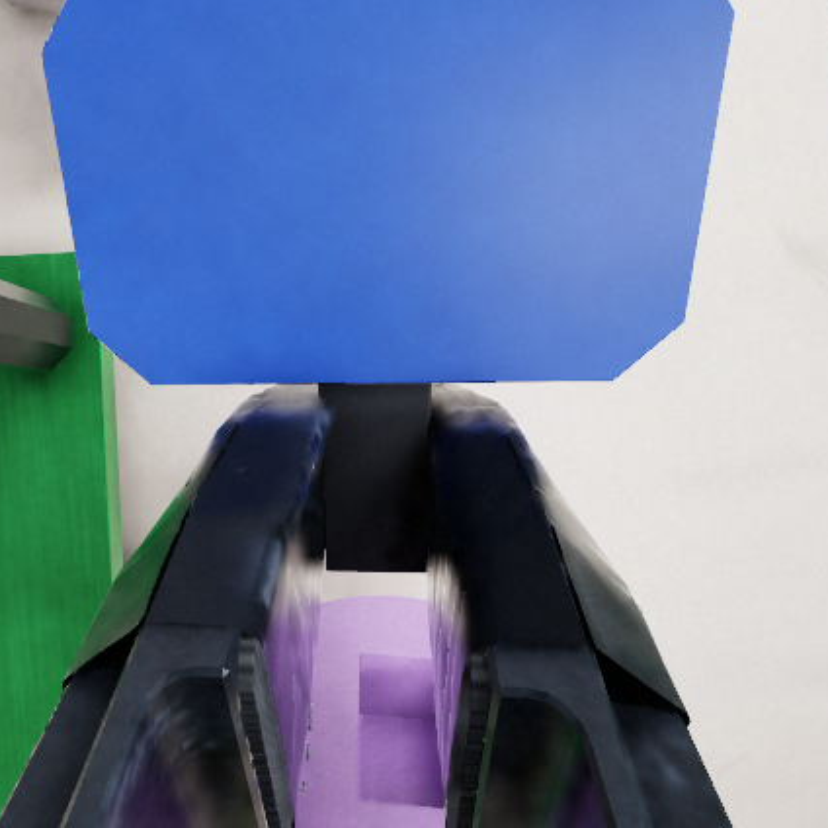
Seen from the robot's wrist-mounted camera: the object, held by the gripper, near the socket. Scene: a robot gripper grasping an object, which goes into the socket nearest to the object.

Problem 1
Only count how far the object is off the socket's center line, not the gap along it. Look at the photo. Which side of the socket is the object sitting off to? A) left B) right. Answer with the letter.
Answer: A

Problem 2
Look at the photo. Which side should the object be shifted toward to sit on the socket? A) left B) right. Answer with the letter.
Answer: B

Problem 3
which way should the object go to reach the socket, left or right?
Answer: right

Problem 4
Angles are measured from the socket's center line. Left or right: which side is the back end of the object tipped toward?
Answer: Left

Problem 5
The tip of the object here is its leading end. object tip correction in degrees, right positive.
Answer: -5
